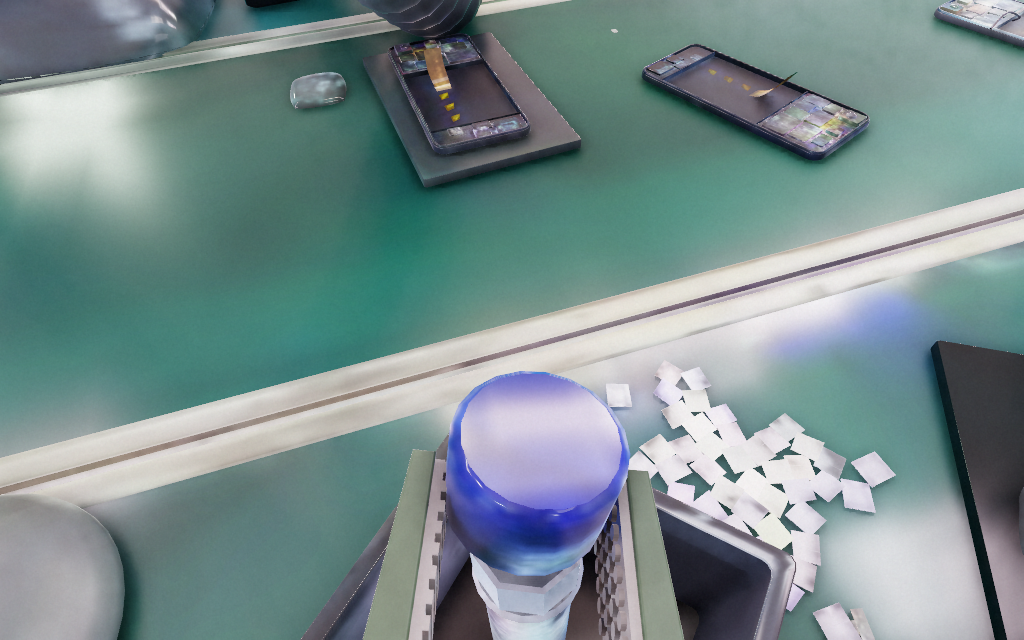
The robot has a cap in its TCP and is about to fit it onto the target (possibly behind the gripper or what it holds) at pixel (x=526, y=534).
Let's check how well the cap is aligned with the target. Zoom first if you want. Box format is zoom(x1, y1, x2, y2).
zoom(320, 310, 650, 640)
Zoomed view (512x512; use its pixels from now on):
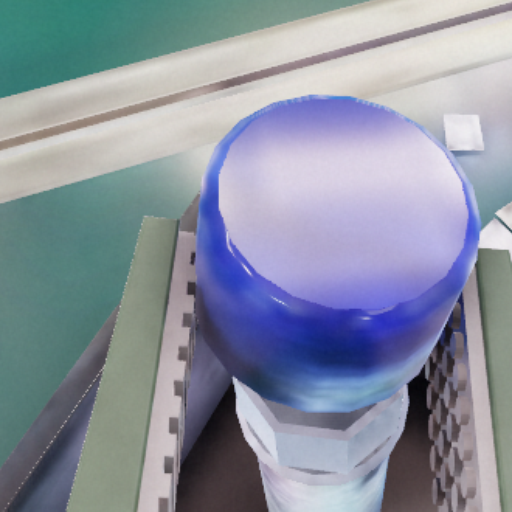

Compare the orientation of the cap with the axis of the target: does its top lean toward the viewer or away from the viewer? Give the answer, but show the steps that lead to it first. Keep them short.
Leading end at (318, 287)
20 mm back along its center line: (341, 202)
If it were straight, that would be at (316, 215)
The difference has a component of 13.9 px away from the viewer
At about 7.41 px/mm, that's 13.9 / 7.41 = 1.9 mm
Its top leans asin(1.9 / 20) = 5° that way, so its leading end points toward the viewer
Answer: away

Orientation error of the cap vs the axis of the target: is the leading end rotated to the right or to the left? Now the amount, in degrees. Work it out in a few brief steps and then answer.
Leading end at (318, 287)
20 mm back along its center line: (341, 202)
If it were straight, that would be at (316, 215)
The difference has a component of 26.0 px to the right
At about 8.3 px/mm, that's 26.0 / 8.3 = 3.1 mm
Its top leans asin(3.1 / 20) = 9° that way, so its leading end points to the left
Answer: left, 9°

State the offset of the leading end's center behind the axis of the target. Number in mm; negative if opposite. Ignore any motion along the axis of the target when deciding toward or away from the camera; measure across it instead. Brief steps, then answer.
Leading end at (318, 287), target at (320, 348)
Gap along the axis ≈ 26.8 mm
Pushed straight on, it lands at (319, 360)
Its miss has a component of 11.8 px toward the viewer
Scale that way ≈ 6.28 px/mm
Offset = 11.8 / 6.28 = 1.9 mm
Answer: -1.9
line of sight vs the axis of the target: 21°
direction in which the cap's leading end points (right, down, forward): [-0.13, 0.71, 0.69]
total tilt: 11°
